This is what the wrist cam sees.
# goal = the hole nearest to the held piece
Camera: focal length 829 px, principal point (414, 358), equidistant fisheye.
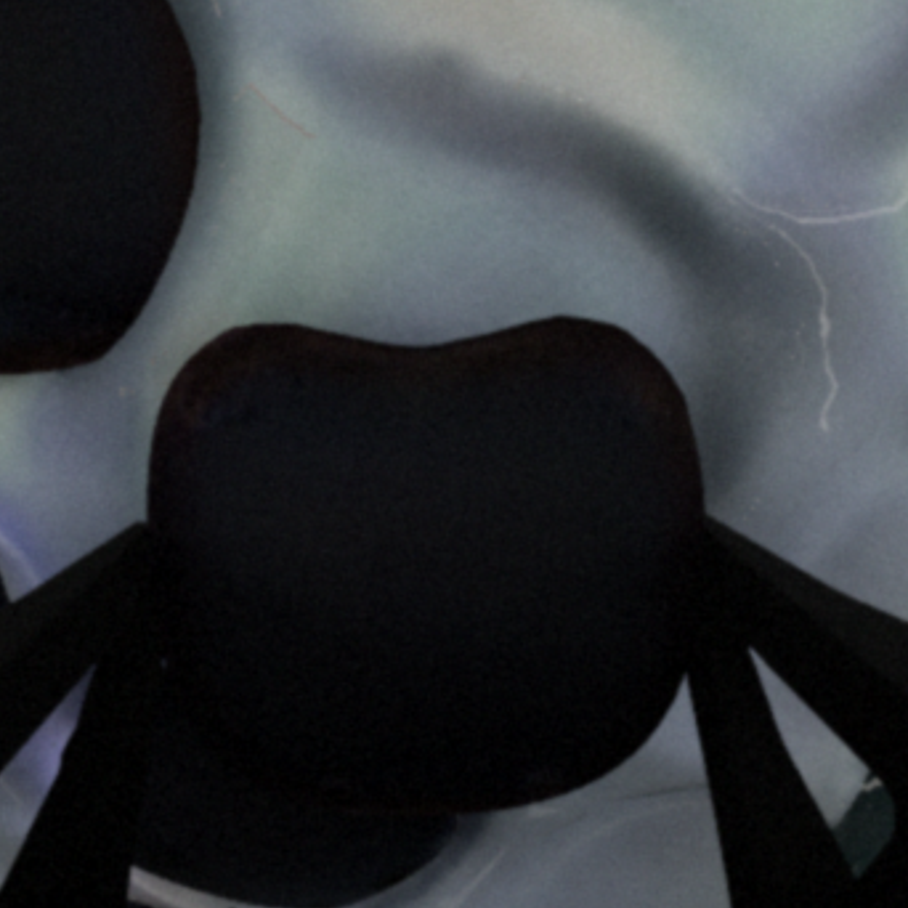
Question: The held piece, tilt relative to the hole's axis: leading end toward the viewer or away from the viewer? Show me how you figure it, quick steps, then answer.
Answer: Leading end at (421, 578)
10 mm back along its center line: (420, 609)
If it were straight, that would be at (421, 619)
The difference has a component of 10.0 px toward the viewer
At about 6.44 px/mm, that's 10.0 / 6.44 = 1.6 mm
Its tail end leans asin(1.6 / 10) = 9° that way, so its leading end points away from the viewer
Answer: away
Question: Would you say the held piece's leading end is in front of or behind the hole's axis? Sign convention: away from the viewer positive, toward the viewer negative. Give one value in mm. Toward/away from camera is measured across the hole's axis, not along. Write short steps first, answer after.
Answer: Leading end at (421, 578), hole at (522, 442)
Gap along the axis ≈ 21.1 mm
Pushed straight in, it lands at (421, 509)
Its miss has a component of 52.2 px away from the viewer
Scale that way ≈ 5.71 px/mm
Offset = 52.2 / 5.71 = 9.1 mm
Answer: 9.1
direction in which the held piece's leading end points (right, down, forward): [0.02, -0.14, 0.99]
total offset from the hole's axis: 19.6 mm
